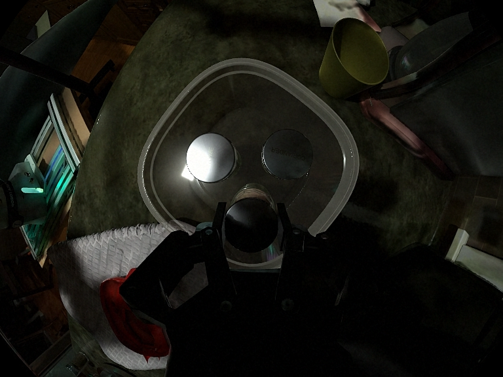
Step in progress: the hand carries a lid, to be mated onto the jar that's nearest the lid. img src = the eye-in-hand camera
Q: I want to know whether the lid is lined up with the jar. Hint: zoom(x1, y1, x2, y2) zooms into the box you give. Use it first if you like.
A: zoom(210, 170, 310, 270)
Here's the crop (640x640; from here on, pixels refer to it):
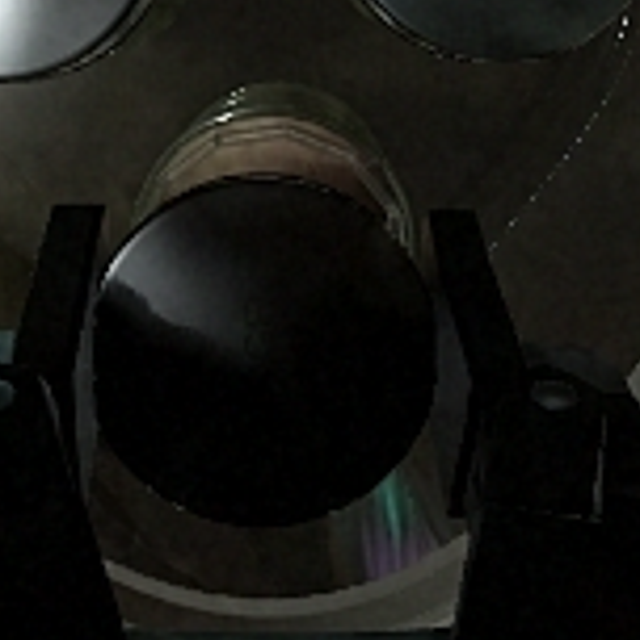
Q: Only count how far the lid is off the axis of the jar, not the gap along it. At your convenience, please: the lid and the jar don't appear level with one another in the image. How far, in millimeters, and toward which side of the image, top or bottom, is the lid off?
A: Toward the bottom, 9.0 mm
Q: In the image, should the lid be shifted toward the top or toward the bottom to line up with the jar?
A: Toward the top
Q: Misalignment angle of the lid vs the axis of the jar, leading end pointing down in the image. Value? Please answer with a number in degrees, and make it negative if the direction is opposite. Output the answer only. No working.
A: 7
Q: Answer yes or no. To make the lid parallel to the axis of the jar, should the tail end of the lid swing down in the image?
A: yes
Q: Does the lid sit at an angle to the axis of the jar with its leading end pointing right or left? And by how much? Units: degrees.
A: 1° left
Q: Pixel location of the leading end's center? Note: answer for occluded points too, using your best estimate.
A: (262, 341)
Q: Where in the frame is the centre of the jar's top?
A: (269, 268)
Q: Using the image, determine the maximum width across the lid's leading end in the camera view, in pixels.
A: 339
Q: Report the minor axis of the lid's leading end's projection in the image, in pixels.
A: 330
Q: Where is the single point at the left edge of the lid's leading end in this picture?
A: (92, 339)
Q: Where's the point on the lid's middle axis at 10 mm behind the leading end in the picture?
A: (261, 352)
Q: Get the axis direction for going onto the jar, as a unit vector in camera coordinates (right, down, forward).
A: [0.03, -0.08, 1.00]
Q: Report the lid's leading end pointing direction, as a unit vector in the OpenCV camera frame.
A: [0.01, 0.04, 1.00]
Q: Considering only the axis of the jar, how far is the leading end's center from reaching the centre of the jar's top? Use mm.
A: Can't tell exactly from nearly end-on: probably 2 to 20 mm. A look from the side would settle it.
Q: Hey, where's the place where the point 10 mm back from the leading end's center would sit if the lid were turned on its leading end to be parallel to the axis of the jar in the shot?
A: (259, 361)
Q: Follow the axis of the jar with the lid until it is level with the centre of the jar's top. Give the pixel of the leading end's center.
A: (263, 333)
